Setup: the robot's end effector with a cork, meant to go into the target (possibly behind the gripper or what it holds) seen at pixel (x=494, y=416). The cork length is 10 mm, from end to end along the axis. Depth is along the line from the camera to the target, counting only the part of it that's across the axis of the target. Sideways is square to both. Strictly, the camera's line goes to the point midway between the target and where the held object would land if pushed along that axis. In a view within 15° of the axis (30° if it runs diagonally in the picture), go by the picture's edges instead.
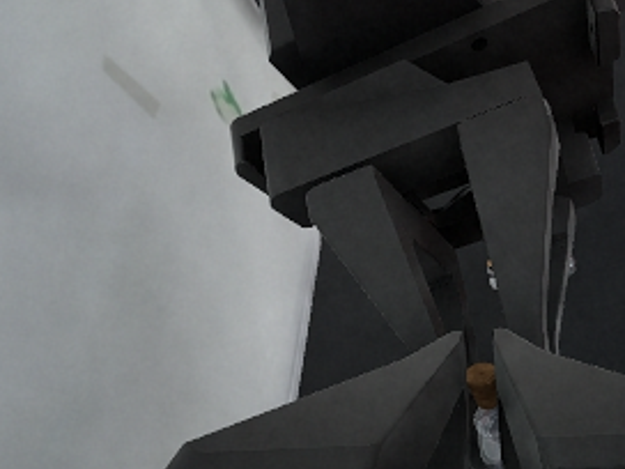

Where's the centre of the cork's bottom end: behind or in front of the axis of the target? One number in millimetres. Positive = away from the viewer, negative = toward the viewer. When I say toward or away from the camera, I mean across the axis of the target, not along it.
2.9
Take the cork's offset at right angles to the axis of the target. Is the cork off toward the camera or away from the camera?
away from the camera
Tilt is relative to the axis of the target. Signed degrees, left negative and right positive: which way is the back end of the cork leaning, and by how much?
+10.7°
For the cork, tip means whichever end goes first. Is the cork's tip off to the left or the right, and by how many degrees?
The left, 10.7°
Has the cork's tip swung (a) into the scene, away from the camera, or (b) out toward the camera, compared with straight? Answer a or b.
b
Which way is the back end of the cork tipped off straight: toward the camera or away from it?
The back end is tipped away from the camera.
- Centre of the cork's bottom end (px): (489, 403)
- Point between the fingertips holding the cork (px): (480, 356)
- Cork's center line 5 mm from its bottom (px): (484, 388)
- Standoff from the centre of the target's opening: 1.1 mm
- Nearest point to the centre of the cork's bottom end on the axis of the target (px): (493, 414)
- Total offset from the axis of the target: 3.0 mm
